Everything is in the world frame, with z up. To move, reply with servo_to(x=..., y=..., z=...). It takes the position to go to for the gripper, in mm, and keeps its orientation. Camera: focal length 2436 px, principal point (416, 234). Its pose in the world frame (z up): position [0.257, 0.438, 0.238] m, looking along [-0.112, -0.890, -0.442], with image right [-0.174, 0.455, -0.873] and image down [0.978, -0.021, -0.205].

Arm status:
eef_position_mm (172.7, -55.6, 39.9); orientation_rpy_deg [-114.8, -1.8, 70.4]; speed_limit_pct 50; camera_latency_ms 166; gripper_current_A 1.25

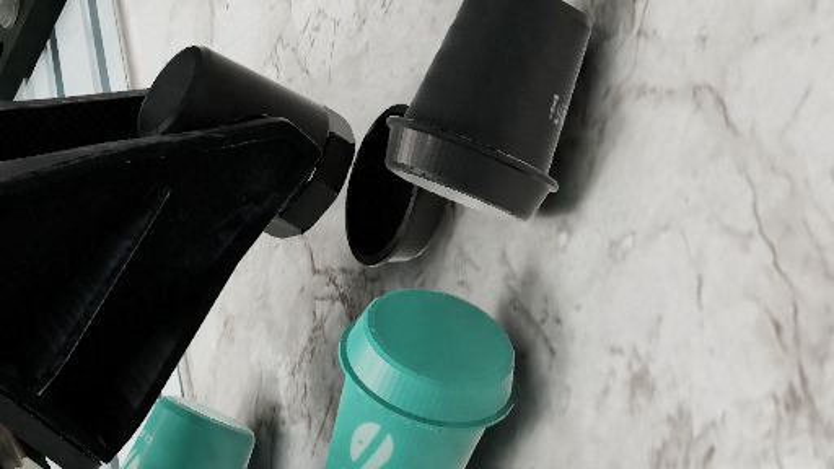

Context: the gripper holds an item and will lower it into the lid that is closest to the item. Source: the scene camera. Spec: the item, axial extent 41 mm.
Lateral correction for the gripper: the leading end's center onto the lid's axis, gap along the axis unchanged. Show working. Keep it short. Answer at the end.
Now at (172.7, -55.6, 39.9)
Move by (-0.1, 18.5, 0.0)
x: 172.7 - 0.1 = 172.6
y: -55.6 + 18.5 = -37.1
z: 39.9 + 0.0 = 39.9
Answer: servo_to(x=172.6, y=-37.1, z=39.9)

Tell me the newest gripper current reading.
1.25 A
